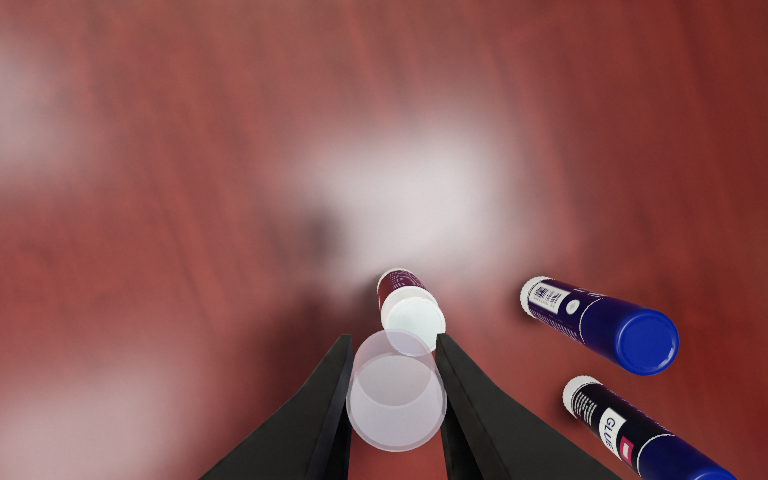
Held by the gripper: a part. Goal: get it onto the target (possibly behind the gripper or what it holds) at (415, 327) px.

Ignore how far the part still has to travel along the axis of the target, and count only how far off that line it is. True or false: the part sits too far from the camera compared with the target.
True

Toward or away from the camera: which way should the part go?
Toward the camera

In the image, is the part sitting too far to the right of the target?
No

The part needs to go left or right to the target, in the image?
Right

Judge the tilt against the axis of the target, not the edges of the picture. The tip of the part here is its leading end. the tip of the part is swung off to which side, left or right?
right
